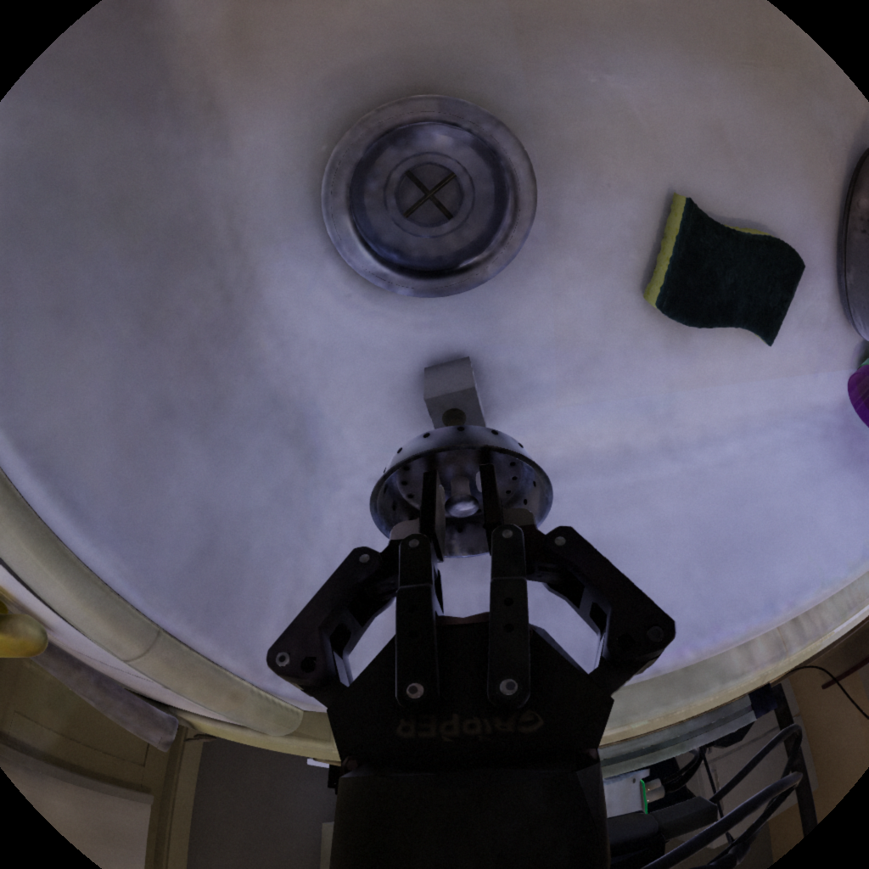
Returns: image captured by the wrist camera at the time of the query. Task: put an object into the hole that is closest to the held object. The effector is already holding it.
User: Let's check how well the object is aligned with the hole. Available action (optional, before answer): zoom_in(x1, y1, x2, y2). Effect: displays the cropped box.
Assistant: zoom_in(420, 380, 520, 480)
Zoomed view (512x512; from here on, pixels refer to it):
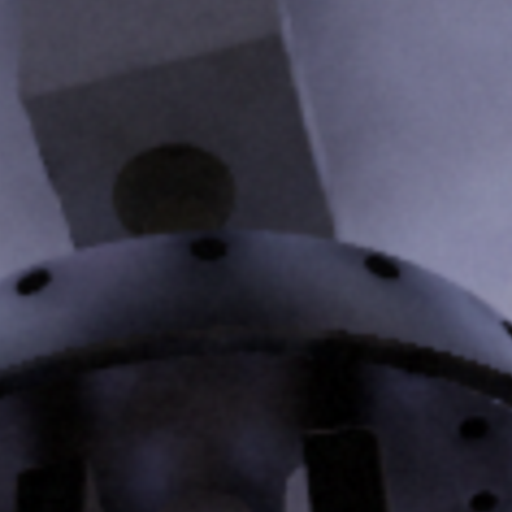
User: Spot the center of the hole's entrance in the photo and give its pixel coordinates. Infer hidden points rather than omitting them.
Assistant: [174, 195]
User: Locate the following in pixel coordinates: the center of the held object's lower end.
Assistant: [178, 218]
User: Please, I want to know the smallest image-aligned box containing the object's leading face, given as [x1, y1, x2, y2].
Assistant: [143, 191, 213, 245]
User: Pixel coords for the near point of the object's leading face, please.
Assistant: [176, 191]
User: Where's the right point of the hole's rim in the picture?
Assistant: [236, 190]
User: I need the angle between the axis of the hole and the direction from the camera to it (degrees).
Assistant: 36°
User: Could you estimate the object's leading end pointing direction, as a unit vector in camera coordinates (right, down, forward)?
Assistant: [-0.01, -0.66, 0.75]
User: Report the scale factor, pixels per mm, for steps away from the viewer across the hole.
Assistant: 7.4
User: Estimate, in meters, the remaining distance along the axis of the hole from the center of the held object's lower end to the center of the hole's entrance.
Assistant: 0.0015 m
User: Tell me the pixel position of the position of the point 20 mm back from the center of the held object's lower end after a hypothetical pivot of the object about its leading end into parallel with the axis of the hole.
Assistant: [189, 336]
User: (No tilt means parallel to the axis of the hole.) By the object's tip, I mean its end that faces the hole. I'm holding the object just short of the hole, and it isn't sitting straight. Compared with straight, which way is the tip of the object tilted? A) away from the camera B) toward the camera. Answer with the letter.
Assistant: B
